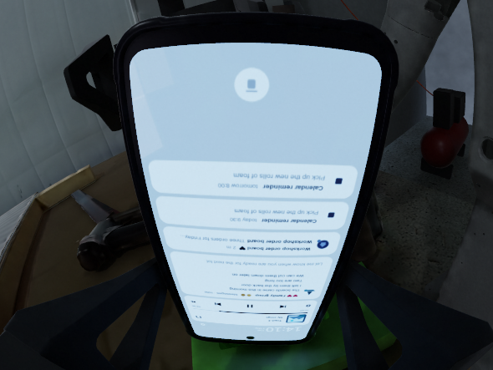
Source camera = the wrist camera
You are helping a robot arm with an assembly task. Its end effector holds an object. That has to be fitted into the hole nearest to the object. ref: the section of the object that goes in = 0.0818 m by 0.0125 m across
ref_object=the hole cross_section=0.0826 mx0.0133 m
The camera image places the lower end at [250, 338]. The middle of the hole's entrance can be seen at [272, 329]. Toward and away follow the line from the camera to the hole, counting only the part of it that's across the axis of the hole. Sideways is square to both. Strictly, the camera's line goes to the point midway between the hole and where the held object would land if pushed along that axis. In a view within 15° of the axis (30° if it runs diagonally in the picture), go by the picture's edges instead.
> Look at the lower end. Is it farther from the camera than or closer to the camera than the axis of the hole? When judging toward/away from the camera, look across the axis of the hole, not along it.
Closer
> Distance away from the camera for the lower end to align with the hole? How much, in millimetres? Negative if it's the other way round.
3.2
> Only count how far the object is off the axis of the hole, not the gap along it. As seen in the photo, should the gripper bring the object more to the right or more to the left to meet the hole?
It should bring it more to the right.
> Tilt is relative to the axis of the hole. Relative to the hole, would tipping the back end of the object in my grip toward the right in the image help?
No
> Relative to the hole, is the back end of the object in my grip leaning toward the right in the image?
Yes
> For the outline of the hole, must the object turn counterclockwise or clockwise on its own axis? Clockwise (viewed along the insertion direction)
Counterclockwise
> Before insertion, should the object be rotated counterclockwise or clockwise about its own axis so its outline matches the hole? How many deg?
Counterclockwise, 13°
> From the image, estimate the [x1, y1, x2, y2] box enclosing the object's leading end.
[199, 327, 301, 345]
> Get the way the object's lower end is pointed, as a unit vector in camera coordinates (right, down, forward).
[-0.02, 0.89, 0.45]
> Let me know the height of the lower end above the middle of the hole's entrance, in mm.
10.5 mm
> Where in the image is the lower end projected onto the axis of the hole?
[270, 323]
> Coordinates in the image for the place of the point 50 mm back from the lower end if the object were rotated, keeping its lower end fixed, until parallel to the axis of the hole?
[225, 303]
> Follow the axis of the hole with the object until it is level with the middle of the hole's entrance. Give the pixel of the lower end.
[254, 343]
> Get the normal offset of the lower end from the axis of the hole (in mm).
17.0 mm
